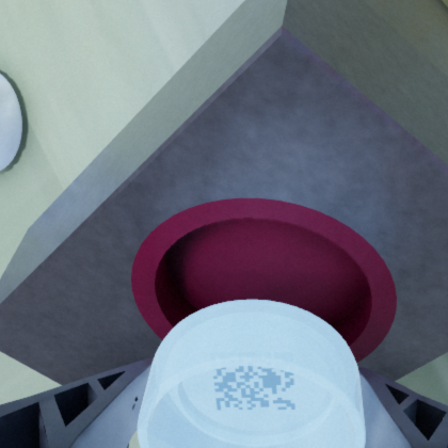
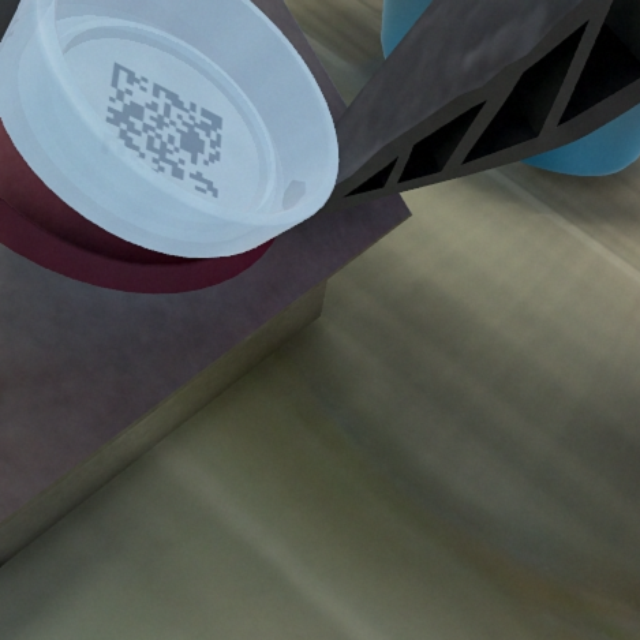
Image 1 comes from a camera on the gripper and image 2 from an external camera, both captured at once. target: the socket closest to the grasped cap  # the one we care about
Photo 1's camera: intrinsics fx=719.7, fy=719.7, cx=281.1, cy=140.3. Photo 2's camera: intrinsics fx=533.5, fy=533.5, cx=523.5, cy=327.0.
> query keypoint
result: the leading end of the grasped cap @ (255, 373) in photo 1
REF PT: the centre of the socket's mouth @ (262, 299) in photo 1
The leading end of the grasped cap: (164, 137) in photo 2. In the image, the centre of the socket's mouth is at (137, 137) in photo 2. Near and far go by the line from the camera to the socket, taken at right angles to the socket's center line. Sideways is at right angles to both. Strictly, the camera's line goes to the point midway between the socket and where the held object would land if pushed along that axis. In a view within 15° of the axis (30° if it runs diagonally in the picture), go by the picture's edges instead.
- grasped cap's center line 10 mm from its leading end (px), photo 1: (252, 426)
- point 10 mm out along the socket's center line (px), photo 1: (254, 348)
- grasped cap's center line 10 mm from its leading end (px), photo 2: (209, 99)
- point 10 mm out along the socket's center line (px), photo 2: (167, 107)
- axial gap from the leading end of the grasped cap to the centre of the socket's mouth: 11 mm
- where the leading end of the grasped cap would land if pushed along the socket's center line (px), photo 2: (132, 168)
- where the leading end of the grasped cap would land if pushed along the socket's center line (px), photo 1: (264, 319)
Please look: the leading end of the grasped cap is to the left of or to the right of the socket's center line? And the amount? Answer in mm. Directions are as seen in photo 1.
right, 1 mm
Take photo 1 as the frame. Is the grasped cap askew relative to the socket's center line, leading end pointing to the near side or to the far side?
far side
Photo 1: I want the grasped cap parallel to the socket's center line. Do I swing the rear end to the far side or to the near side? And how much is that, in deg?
far side, 7 deg
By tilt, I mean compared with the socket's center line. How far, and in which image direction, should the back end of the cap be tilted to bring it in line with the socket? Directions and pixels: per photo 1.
3° to the left
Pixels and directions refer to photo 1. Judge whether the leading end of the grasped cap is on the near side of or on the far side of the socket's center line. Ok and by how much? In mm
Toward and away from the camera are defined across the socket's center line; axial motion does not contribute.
far side, 5 mm
